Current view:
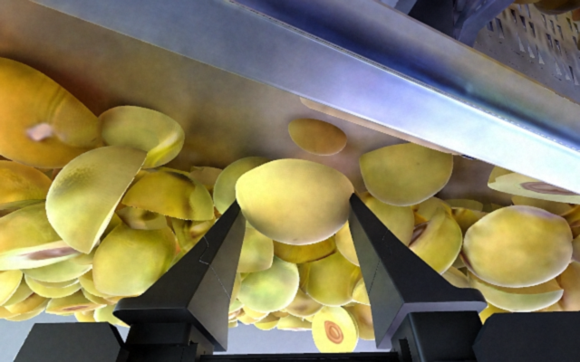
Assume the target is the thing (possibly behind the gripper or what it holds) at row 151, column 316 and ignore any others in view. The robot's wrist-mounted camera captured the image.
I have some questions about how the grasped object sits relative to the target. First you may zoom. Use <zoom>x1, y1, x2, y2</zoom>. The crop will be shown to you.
<zoom>230, 90, 420, 280</zoom>
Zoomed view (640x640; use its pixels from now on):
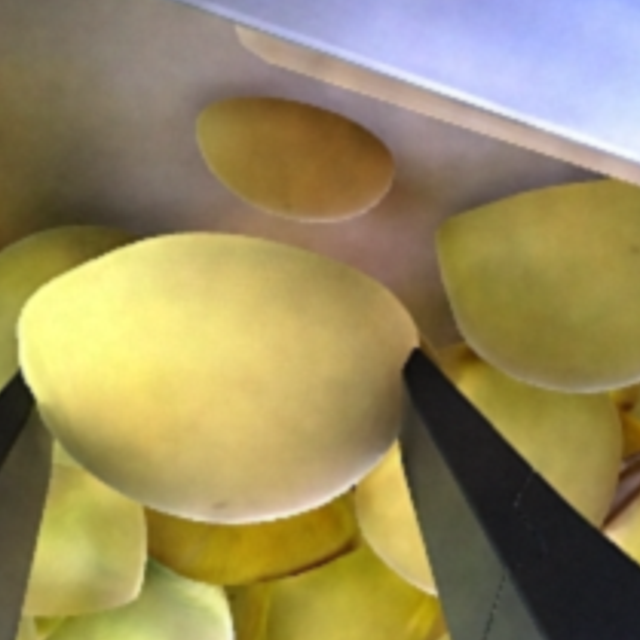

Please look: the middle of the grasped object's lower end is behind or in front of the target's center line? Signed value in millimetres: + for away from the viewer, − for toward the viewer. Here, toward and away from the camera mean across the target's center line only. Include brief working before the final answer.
Leading end at [221, 349], target at [291, 207]
Gap along the axis ≈ 30.2 mm
Pushed straight on, it lands at [236, 196]
Its miss has a component of 7.5 px toward the viewer
Scale that way ≈ 2.6 px/mm
Offset = 7.5 / 2.6 = 2.9 mm
So: -2.9

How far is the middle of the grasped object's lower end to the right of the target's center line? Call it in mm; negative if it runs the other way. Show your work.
Leading end at [221, 349], target at [291, 207]
Gap along the axis ≈ 30.2 mm
Pushed straight on, it lands at [236, 196]
Its miss has a component of 56.0 px to the left
Scale that way ≈ 5.42 px/mm
Offset = 56.0 / 5.42 = 10.3 mm
So: -10.3

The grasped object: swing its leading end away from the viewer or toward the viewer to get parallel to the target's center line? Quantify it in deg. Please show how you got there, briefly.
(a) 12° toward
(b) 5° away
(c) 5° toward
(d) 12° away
If it were straight, the grasped object would be seen about 70° from end-on
It's seen about 58° from end-on
Its tail end leans 70 - 58 = 12° toward the viewer, so its leading end points away from the viewer
So: a

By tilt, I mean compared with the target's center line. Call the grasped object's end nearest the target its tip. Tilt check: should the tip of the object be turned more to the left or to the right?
right
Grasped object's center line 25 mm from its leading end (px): [229, 483]
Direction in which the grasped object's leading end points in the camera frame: [-0.04, -0.82, 0.57]
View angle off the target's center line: 62°
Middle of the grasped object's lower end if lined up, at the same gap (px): [281, 360]
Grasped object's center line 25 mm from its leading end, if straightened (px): [208, 493]
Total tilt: 15°
